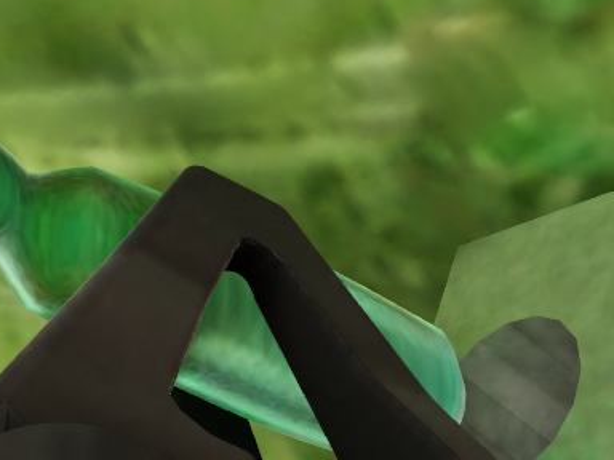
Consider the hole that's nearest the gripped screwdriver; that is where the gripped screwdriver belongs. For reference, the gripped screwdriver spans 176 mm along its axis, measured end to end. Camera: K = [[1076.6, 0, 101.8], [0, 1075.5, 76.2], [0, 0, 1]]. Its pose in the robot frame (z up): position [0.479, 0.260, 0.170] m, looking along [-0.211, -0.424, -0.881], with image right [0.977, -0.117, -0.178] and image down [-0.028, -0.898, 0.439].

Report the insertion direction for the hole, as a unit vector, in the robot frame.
[0.72, -0.70, 0.00]

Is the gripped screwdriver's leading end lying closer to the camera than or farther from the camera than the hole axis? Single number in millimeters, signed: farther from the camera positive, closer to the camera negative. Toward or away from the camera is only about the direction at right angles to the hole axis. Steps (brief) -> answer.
Leading end at (440, 413), hole at (499, 400)
Gap along the axis ≈ 4.7 mm
Pushed straight in, it lands at (467, 434)
Its miss has a component of 5.4 px farther from the camera
Scale that way ≈ 4.86 px/mm
Offset = 5.4 / 4.86 = 1.1 mm
Answer: 1.1

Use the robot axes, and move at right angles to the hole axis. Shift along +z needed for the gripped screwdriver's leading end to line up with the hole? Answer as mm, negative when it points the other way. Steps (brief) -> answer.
Move down in the image ≈ -5.8 mm, along [-0.61, -0.63, 0.49]
Move farther from the camera ≈ -1.1 mm, along [-0.34, -0.35, -0.87]
z: -5.8 × 0.49 + -1.1 × -0.87 = -1.9 mm
Answer: -1.9

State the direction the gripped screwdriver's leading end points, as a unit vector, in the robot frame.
[0.82, -0.57, -0.12]

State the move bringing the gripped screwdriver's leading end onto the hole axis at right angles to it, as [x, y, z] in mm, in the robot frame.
[3.9, 4.0, -1.9]

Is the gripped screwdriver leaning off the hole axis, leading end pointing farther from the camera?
Yes
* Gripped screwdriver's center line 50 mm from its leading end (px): (87, 252)
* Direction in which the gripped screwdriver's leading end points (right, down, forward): [0.88, 0.43, 0.17]
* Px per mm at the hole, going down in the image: 8.0
